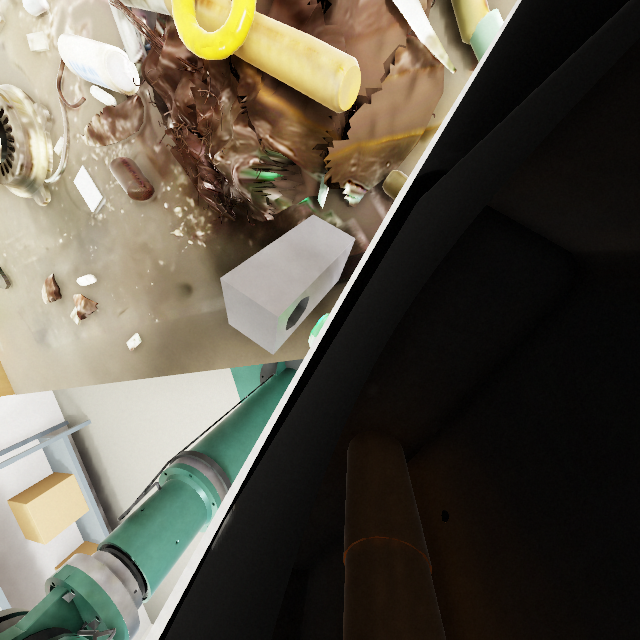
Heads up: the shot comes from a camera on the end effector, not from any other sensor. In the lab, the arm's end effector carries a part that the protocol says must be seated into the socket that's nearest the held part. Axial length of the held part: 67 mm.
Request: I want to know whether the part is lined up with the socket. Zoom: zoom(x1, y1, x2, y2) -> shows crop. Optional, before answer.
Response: zoom(280, 260, 380, 360)
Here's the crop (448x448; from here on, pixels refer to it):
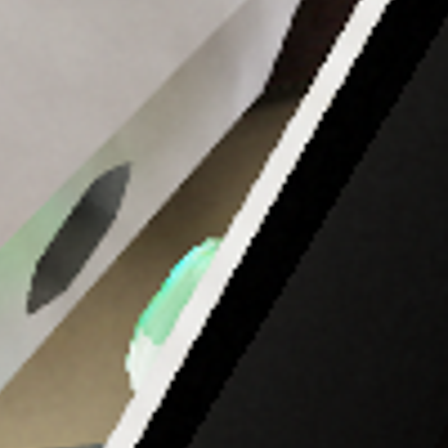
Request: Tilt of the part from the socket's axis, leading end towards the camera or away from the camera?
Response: Away
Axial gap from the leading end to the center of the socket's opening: 14.2 mm
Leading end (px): (165, 297)
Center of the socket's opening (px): (79, 238)
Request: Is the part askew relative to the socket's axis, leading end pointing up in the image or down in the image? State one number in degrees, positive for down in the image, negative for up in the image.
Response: -1
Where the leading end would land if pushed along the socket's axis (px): (79, 241)
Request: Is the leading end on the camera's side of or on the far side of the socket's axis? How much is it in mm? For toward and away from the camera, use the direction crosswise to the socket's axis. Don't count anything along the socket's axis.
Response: Hard to tell from this view: probably between 4.0 mm to the camera's side and 7.0 mm to the far side. I'd look again from closer, or from another side.
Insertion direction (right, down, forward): [-0.83, -0.54, 0.15]
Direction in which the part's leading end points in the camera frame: [-0.81, -0.54, 0.22]
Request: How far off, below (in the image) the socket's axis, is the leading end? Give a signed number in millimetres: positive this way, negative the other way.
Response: +0.3
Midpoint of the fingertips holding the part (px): (322, 360)
